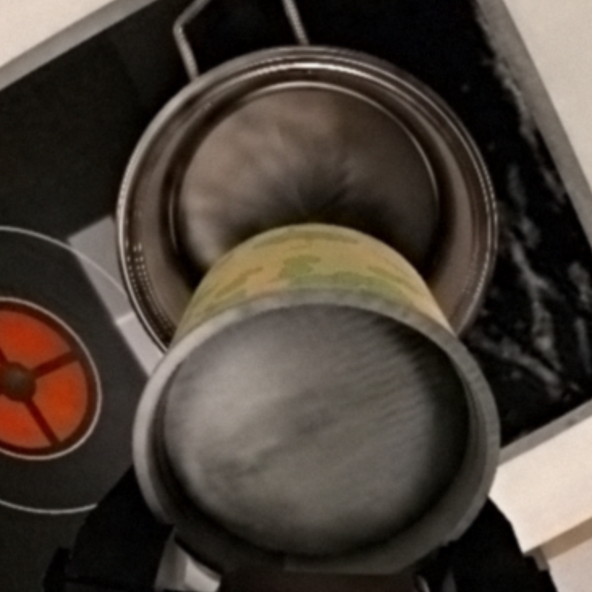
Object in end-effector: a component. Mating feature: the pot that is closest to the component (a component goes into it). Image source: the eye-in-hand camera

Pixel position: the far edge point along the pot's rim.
(309, 408)
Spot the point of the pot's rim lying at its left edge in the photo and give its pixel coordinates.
(126, 243)
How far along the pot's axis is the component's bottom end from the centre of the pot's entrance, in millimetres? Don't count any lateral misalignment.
Can't tell exactly when looking along the axis: probably 4 to 23 mm. A side view would help.
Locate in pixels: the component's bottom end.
(312, 350)
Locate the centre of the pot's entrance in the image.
(307, 243)
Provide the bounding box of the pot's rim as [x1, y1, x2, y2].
[128, 58, 486, 407]
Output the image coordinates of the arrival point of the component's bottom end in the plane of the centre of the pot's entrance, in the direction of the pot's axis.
(312, 336)
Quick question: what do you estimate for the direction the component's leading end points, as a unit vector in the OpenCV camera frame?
[-0.01, -0.09, 1.00]
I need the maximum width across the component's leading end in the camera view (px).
258
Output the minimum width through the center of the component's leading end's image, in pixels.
235
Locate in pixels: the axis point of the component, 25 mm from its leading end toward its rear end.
(314, 392)
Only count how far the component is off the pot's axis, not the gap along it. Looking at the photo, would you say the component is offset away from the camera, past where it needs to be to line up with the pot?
Yes
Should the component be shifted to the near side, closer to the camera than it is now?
Yes
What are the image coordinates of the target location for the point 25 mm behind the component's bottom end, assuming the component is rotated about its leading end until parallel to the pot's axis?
(313, 393)
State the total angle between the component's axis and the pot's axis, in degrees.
1
